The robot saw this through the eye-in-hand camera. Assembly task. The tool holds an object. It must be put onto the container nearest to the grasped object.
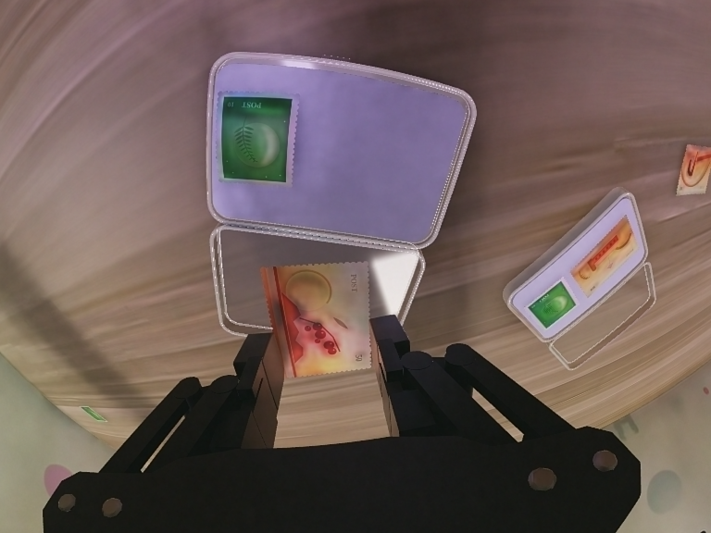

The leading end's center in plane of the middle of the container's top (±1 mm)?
no

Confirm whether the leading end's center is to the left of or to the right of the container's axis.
right

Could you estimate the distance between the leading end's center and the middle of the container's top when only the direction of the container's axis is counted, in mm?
28.3 mm

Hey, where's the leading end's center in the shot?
x=320, y=323

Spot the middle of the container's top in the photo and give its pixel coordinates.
x=320, y=236

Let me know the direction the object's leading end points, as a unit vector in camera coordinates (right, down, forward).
[-0.09, -0.40, 0.91]

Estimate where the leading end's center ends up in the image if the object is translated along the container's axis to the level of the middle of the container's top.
x=324, y=268

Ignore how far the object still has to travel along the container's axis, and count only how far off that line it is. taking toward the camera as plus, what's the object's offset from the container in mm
-13.7 mm

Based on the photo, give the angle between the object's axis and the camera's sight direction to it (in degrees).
34 degrees

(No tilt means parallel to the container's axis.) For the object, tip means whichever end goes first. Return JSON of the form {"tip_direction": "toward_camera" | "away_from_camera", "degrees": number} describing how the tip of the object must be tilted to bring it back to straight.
{"tip_direction": "toward_camera", "degrees": 13}

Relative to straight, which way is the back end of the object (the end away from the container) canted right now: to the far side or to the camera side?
Camera side
